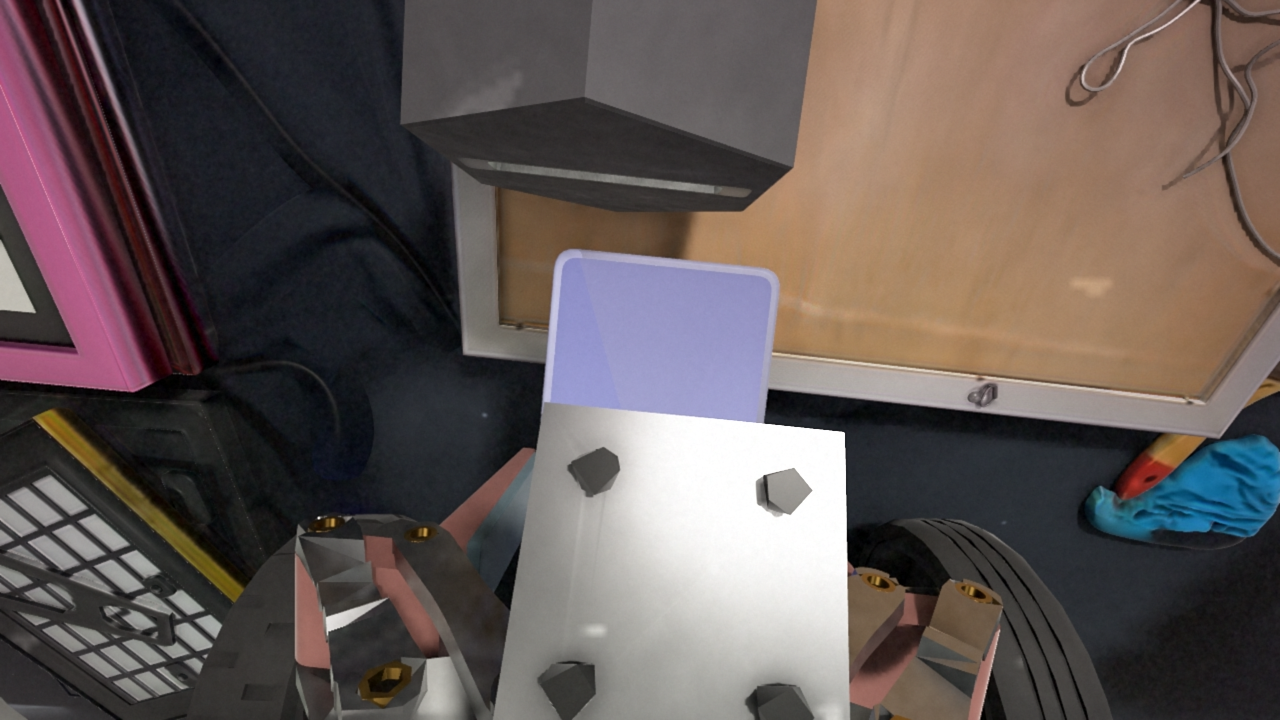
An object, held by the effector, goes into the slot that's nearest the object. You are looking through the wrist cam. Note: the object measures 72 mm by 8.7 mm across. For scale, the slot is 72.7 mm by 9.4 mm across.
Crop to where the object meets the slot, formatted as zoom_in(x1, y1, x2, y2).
zoom_in(450, 0, 1010, 560)
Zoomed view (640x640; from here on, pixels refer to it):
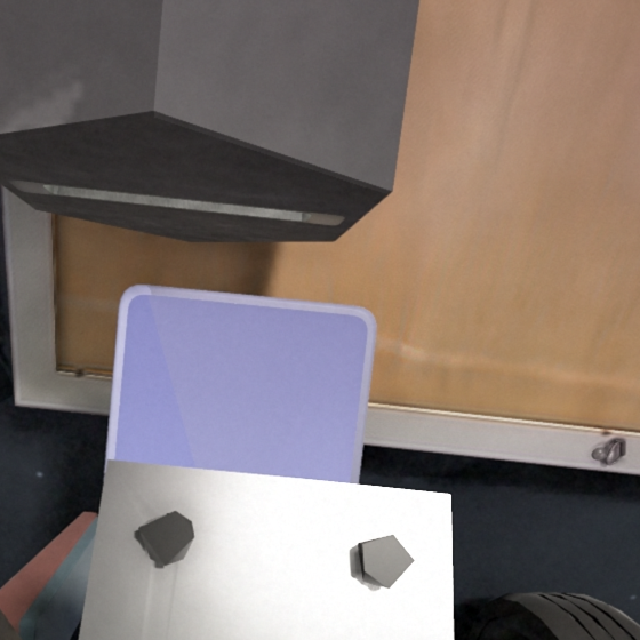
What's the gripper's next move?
Swing the object's tail end 3° away from the camera, pivoting on its leading end. Shift the object 22.3 mm left. Then guide it straight in.
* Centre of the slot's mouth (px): (178, 203)
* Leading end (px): (249, 296)
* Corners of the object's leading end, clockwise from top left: (127, 282), (373, 306), (365, 310), (133, 287)
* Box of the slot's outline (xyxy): [41, 184, 312, 221]
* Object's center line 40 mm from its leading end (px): (235, 436)
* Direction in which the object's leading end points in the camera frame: [0.10, -0.99, -0.07]
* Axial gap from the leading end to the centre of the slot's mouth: 22.9 mm
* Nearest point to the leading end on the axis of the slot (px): (170, 288)
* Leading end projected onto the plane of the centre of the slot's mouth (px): (258, 212)
